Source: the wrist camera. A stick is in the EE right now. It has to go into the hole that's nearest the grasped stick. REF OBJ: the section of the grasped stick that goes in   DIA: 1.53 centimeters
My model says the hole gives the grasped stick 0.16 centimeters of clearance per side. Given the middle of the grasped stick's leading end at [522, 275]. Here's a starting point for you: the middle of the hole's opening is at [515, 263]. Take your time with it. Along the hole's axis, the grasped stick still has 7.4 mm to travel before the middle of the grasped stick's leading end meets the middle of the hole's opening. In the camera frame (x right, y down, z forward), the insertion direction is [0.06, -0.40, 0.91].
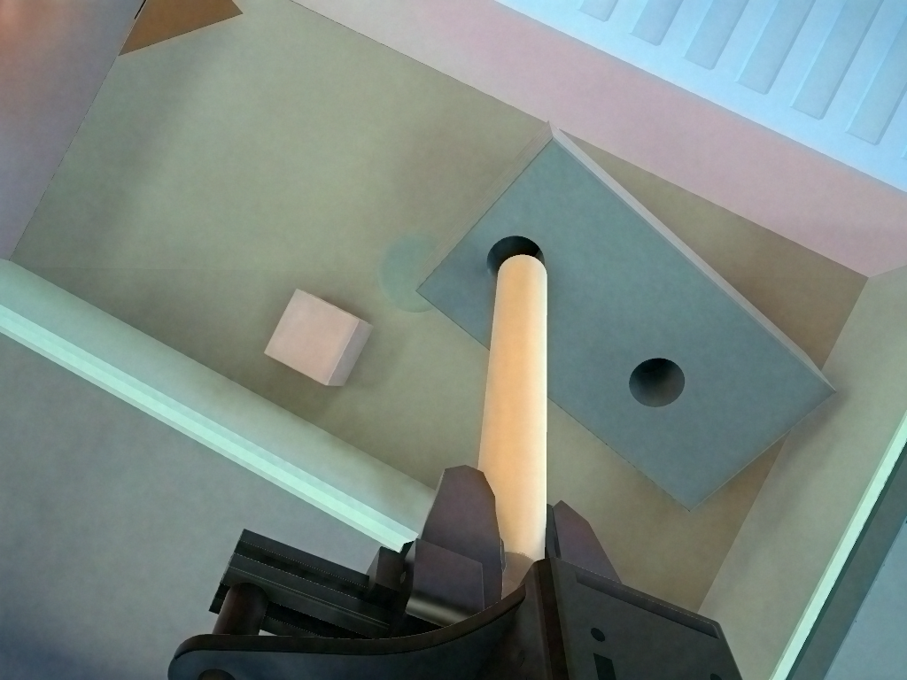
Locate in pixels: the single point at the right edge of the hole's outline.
[544, 262]

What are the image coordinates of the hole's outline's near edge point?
[514, 235]

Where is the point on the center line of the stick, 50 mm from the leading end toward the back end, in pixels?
[518, 371]

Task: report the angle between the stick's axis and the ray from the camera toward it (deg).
30°

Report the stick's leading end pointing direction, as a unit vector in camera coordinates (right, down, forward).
[0.09, -0.56, 0.82]

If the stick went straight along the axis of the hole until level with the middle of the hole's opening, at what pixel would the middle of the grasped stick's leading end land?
[521, 267]

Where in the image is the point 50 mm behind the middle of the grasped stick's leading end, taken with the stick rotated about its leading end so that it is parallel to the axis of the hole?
[525, 341]

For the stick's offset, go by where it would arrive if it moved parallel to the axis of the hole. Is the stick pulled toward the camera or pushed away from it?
pushed

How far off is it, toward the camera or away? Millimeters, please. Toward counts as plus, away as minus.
-1.5 mm

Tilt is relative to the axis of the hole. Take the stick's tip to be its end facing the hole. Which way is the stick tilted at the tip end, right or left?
Right

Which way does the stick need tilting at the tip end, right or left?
Left

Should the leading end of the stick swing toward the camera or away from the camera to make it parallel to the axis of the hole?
away

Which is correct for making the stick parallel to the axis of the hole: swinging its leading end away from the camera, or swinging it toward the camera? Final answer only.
away
